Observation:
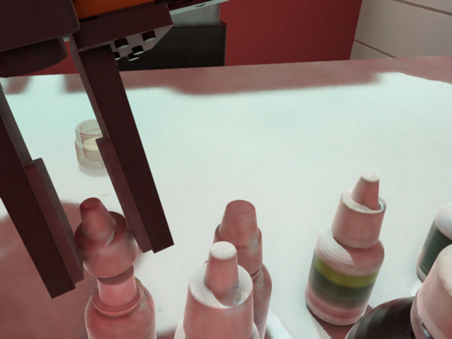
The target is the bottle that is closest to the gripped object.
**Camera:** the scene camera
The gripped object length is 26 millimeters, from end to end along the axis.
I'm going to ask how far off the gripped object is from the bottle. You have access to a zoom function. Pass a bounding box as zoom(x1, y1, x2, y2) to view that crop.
zoom(40, 180, 180, 320)
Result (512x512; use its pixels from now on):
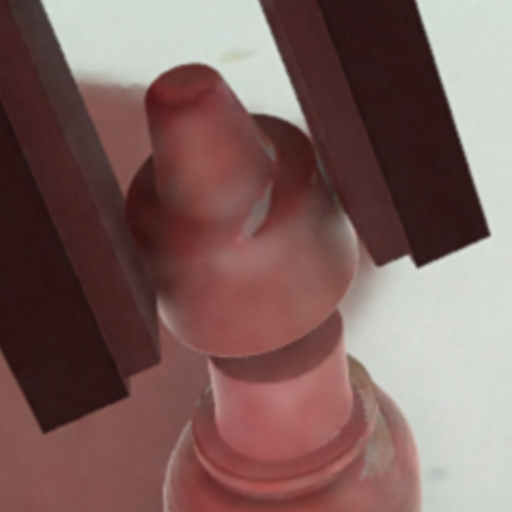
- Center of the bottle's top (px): (275, 332)
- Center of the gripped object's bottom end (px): (261, 276)
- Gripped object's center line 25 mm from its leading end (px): (184, 91)
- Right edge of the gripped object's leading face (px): (359, 247)
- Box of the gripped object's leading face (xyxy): [160, 200, 360, 360]
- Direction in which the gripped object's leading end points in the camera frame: [0.08, 0.77, 0.64]
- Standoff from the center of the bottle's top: 5.5 mm
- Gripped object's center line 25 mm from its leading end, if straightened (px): (233, 64)
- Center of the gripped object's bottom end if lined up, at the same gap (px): (269, 290)
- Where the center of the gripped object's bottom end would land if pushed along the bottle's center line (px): (266, 318)

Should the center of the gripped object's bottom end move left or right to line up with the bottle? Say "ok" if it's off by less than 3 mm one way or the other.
ok

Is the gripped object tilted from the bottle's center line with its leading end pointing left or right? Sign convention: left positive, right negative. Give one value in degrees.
-10

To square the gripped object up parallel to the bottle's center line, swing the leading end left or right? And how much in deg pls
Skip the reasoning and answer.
Left, 10 deg

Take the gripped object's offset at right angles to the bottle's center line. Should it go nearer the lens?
Yes

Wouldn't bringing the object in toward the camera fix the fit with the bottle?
Yes

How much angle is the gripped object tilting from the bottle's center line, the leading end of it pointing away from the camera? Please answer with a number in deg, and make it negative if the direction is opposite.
5

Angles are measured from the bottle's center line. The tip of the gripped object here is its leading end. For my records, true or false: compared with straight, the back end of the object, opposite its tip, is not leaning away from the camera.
True
